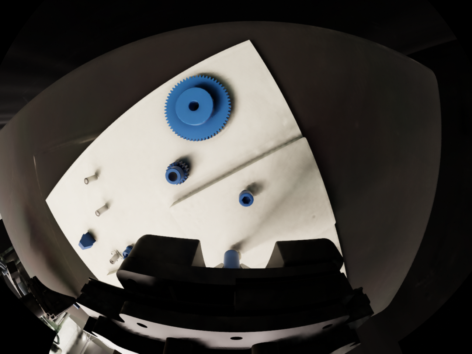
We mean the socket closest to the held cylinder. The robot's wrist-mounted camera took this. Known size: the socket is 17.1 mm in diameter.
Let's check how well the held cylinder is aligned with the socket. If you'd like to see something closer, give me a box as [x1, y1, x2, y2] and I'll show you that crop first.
[190, 210, 290, 310]
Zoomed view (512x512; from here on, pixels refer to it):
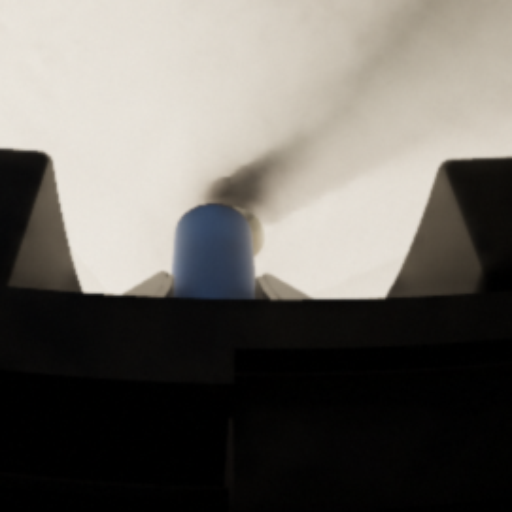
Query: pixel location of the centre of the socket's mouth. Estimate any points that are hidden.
(224, 237)
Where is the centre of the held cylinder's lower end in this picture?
(213, 235)
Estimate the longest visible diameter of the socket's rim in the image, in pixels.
80 px
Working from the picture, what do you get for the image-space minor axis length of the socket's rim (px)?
60 px
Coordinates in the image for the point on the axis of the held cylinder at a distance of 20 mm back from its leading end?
(213, 286)
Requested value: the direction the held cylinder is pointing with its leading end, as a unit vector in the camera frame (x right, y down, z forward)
[-0.02, -0.08, 1.00]
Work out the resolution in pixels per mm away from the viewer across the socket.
3.5
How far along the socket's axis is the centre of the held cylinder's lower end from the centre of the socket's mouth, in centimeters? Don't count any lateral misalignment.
0.72 cm
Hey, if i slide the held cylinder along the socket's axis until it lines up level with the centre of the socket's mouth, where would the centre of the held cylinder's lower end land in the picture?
(213, 214)
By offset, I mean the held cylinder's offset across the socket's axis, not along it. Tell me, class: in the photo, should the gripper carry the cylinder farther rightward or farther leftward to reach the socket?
It should carry it farther rightward.
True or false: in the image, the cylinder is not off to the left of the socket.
False
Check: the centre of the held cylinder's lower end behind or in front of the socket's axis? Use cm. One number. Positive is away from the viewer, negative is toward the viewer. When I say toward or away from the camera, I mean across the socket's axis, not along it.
-0.64
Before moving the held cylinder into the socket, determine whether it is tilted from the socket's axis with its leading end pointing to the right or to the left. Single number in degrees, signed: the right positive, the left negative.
0
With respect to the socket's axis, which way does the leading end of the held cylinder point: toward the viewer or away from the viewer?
away
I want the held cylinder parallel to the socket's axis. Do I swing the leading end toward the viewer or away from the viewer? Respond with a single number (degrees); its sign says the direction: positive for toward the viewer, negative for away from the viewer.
9
